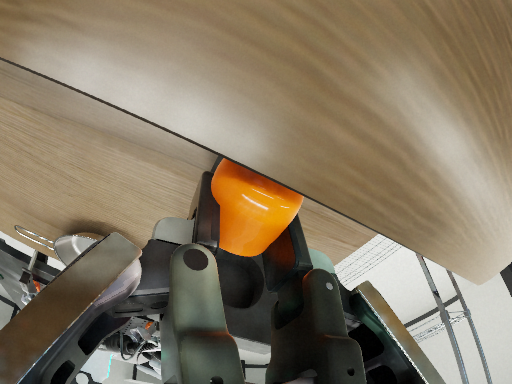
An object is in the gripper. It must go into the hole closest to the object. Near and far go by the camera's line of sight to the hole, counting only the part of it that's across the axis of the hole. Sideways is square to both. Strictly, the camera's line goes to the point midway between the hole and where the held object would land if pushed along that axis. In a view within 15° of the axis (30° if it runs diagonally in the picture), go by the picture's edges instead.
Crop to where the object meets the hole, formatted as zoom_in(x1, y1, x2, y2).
zoom_in(100, 170, 310, 380)
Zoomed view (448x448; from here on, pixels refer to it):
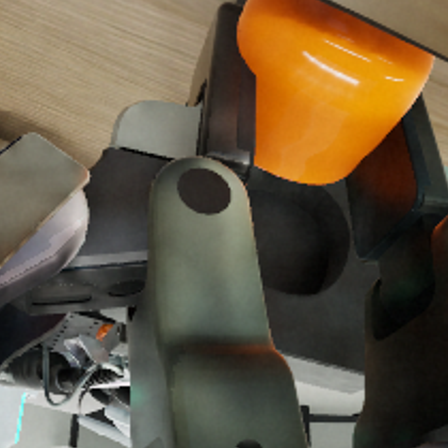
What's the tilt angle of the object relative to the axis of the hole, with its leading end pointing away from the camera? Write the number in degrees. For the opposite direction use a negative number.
1
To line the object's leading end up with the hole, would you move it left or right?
right
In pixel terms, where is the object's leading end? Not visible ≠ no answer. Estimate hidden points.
[287, 118]
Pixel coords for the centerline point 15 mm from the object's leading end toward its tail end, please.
[318, 68]
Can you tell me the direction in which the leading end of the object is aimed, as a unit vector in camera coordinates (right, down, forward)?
[-0.42, 0.68, 0.60]
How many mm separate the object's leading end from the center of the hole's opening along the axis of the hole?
35.0 mm
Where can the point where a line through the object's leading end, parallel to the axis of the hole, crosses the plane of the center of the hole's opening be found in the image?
[234, 201]
